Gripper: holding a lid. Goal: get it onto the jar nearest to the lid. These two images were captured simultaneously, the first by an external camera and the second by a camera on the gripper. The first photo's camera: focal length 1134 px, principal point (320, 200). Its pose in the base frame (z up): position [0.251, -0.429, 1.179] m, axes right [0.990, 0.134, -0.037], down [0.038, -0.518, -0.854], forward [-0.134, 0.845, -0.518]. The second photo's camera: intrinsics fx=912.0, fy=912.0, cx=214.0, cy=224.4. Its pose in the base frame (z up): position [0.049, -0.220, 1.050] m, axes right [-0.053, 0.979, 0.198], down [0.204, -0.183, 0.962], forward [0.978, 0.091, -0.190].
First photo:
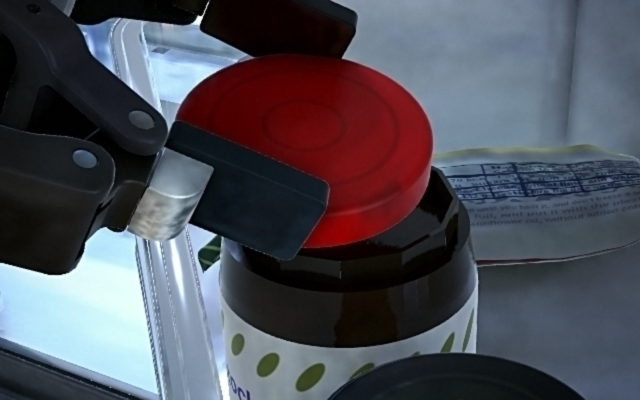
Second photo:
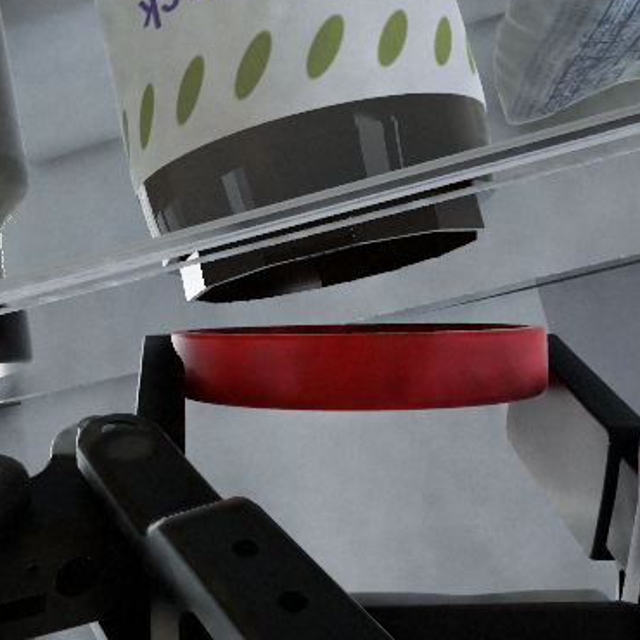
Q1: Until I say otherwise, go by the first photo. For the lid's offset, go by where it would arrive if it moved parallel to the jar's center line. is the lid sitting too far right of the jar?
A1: no
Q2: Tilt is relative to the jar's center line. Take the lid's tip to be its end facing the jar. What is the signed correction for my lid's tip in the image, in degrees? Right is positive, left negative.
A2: 5°
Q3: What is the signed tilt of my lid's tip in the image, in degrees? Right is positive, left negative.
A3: -5°
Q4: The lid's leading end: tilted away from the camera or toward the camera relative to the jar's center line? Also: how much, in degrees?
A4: Away, 11°
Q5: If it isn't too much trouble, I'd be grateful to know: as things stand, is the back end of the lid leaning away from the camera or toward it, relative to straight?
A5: Toward
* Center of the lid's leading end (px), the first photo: (302, 159)
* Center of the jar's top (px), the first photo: (345, 197)
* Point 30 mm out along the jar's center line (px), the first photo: (342, 91)
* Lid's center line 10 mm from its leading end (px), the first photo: (304, 128)
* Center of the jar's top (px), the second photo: (336, 271)
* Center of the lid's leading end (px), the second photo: (353, 328)
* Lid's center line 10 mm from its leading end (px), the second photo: (355, 385)
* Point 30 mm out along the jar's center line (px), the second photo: (372, 429)
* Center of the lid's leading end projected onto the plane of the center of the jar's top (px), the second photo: (338, 263)
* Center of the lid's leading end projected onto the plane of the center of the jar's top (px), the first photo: (304, 199)
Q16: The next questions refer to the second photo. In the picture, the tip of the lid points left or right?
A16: right
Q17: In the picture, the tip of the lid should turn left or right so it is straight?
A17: left
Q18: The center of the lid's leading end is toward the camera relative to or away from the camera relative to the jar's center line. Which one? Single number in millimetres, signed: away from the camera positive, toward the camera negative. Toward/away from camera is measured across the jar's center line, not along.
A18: -10.4
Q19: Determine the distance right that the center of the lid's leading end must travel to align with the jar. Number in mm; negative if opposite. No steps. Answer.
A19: -0.7
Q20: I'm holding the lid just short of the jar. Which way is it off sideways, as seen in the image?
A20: Right.
